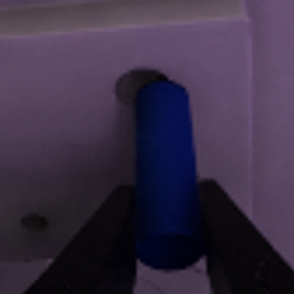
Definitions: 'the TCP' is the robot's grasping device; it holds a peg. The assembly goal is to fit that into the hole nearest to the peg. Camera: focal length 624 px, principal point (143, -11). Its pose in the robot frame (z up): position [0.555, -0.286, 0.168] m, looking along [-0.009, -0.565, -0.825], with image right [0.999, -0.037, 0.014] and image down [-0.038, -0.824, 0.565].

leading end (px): (161, 98)
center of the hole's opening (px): (143, 90)
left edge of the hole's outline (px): (114, 91)
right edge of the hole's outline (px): (171, 89)
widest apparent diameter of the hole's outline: 57 px
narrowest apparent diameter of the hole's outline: 42 px
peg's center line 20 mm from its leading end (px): (164, 152)
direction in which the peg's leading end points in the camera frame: [-0.02, -0.57, 0.82]
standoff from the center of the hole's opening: 2 mm
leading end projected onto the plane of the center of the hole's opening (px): (161, 94)

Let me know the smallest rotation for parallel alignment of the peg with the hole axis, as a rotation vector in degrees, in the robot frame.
[0, 0, 0]

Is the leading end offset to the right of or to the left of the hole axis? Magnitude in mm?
5 mm right

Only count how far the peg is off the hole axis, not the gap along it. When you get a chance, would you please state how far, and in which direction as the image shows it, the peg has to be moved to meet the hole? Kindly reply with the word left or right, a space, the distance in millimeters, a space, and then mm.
left 5 mm

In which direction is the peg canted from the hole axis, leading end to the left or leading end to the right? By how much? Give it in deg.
0°

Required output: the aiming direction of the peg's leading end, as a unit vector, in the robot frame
[0.00, 0.00, -1.00]

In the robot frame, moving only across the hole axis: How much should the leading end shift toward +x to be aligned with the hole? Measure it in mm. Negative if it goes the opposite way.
-5
